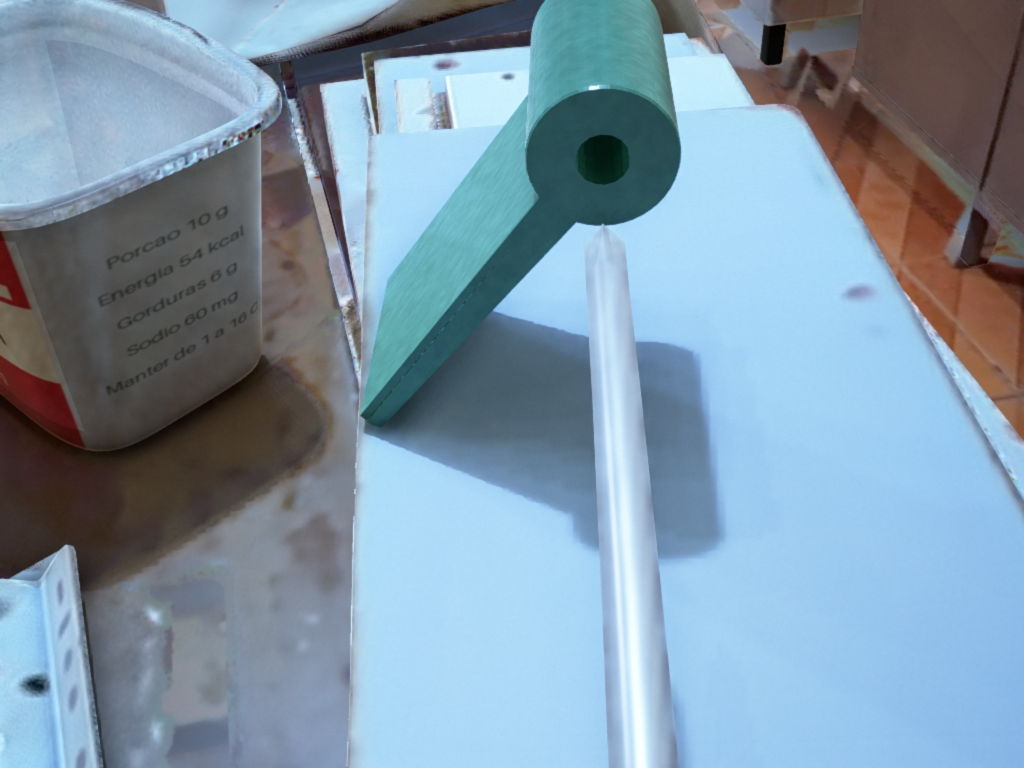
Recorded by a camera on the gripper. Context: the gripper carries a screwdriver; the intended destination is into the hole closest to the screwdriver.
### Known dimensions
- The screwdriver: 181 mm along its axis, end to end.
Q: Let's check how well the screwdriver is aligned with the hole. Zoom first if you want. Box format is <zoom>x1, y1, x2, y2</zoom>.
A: <zoom>420, 70, 800, 450</zoom>
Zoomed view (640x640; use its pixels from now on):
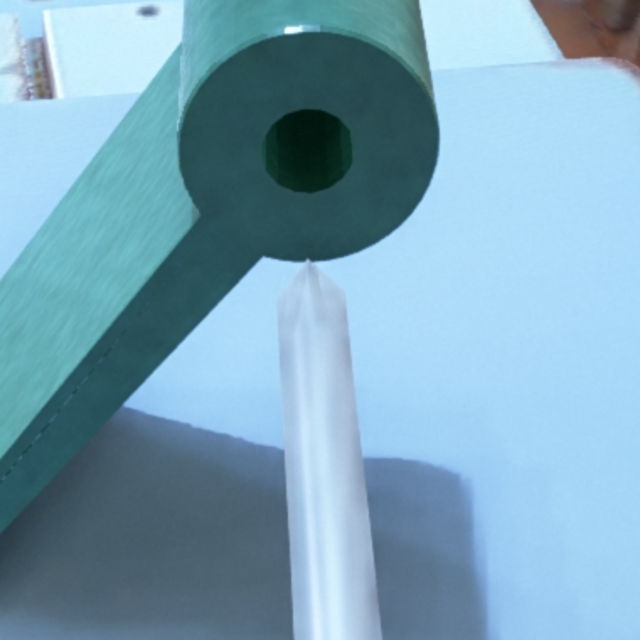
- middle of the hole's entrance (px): (308, 151)
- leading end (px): (308, 263)
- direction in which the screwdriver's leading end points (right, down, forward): [0.03, -0.60, 0.80]
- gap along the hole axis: 23 mm
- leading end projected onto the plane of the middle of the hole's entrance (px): (301, 116)
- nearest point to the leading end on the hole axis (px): (315, 300)
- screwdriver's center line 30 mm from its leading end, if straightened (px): (320, 523)
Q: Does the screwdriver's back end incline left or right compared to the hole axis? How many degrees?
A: right, 1°
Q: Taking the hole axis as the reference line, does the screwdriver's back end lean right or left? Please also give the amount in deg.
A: right, 1°
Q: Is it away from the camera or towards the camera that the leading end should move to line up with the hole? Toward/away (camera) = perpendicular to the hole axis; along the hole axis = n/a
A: away
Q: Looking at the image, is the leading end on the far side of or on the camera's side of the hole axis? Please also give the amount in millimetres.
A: camera's side, 3 mm
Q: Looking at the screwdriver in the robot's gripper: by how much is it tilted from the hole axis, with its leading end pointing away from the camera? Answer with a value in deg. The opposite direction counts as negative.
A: 2
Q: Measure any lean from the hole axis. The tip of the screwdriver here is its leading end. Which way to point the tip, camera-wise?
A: Toward the camera.
